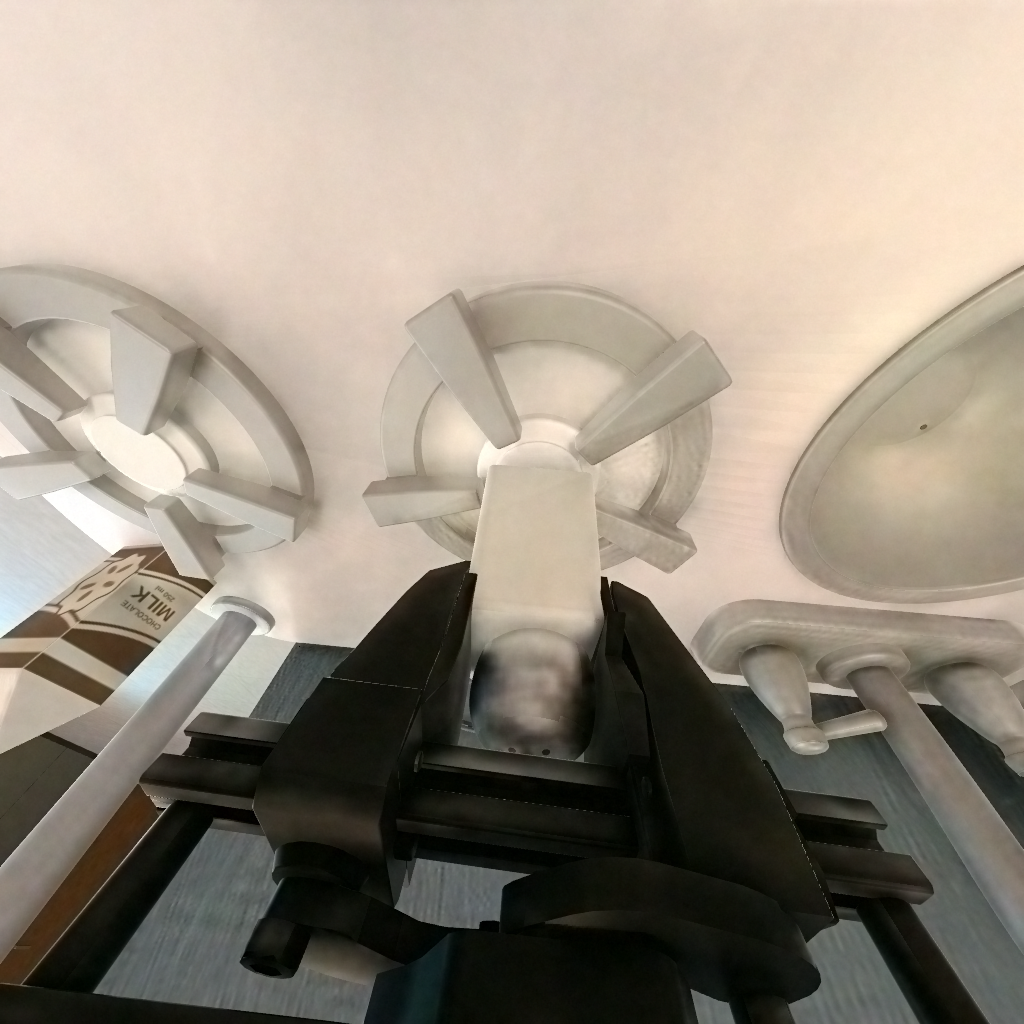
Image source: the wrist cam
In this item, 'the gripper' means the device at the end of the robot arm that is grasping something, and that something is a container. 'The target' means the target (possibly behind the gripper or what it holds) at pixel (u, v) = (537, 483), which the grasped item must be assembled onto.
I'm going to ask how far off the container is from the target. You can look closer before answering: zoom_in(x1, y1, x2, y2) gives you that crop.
zoom_in(350, 340, 830, 820)
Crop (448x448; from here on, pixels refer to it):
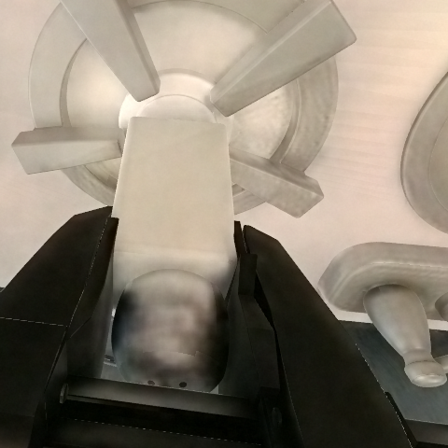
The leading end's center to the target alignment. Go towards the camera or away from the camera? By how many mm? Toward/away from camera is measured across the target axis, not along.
0.6 mm away
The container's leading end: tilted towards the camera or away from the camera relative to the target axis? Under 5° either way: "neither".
neither
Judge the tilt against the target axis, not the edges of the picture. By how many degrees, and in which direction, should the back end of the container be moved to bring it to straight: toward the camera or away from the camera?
4°, away from the camera
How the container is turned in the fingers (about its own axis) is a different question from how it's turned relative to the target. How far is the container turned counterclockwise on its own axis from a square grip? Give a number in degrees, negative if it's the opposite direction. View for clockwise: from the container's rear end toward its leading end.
+1
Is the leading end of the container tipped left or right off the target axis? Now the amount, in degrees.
0°
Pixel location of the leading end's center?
[173, 159]
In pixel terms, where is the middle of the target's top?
[175, 133]
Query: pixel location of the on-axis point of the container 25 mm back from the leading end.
[171, 204]
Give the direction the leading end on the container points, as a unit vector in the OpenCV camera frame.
[0.09, -0.58, 0.81]
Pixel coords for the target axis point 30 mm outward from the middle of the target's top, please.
[172, 181]
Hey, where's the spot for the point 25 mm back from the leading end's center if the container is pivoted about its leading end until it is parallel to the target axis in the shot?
[170, 207]
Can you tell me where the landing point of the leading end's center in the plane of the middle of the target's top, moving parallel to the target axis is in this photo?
[175, 132]
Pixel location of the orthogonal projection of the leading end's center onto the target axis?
[173, 160]
